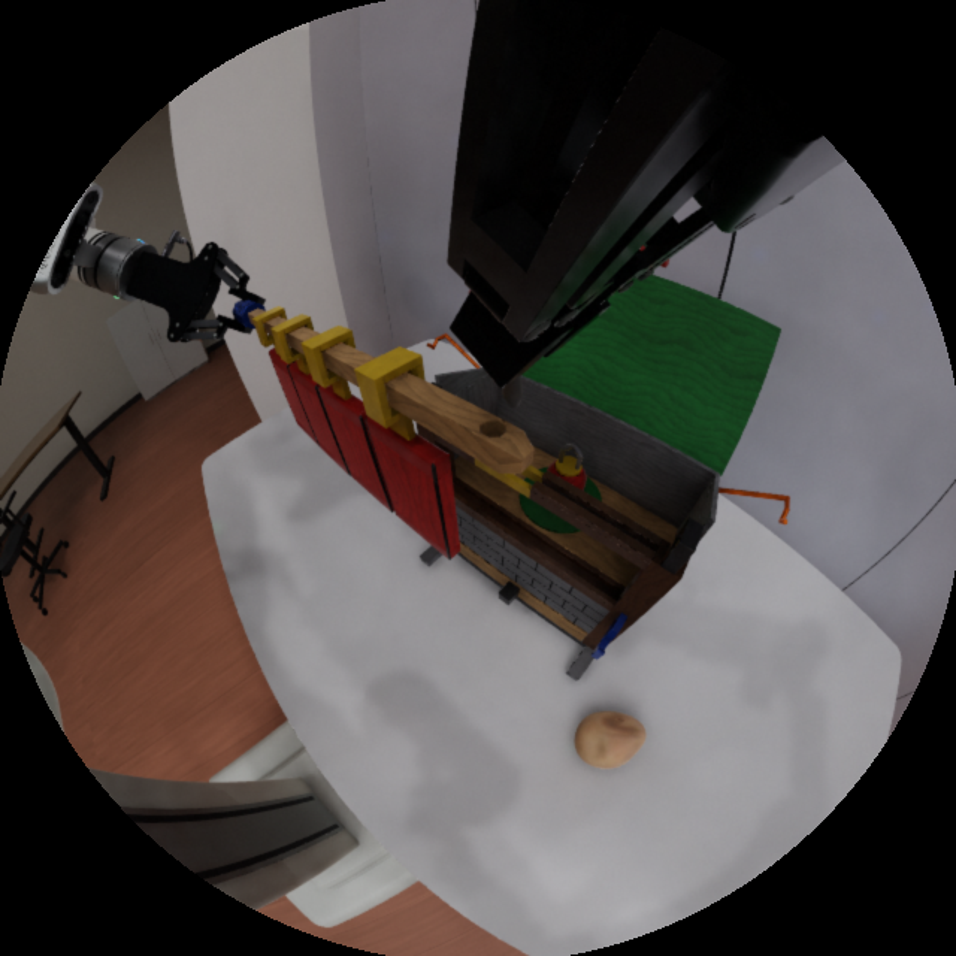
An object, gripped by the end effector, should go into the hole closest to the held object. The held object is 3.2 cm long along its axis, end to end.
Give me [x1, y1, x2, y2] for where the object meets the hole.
[430, 320, 580, 470]
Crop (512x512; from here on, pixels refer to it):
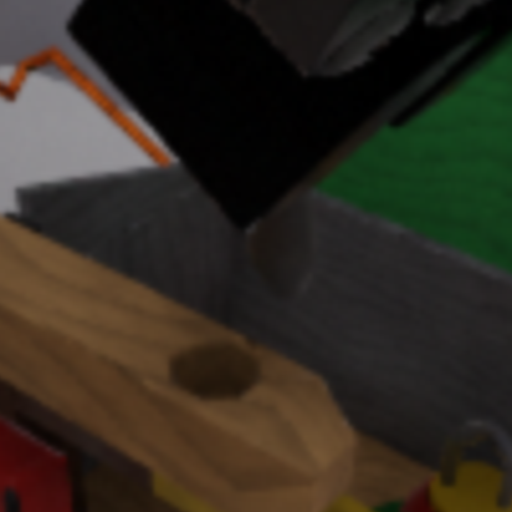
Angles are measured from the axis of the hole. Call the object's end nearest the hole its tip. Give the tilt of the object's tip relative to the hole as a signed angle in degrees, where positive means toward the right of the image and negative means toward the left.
+8.0°
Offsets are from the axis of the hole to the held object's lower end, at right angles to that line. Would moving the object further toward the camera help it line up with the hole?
Yes
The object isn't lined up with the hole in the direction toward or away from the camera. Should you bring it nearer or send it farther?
Nearer
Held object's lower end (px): (289, 295)
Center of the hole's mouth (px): (215, 369)
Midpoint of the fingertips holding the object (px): (263, 72)
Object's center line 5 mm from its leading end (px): (282, 239)
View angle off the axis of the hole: 50.6°
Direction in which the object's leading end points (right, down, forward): [0.17, 0.71, 0.69]
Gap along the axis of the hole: 1.3 mm
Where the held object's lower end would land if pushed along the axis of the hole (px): (288, 308)
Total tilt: 8.6°
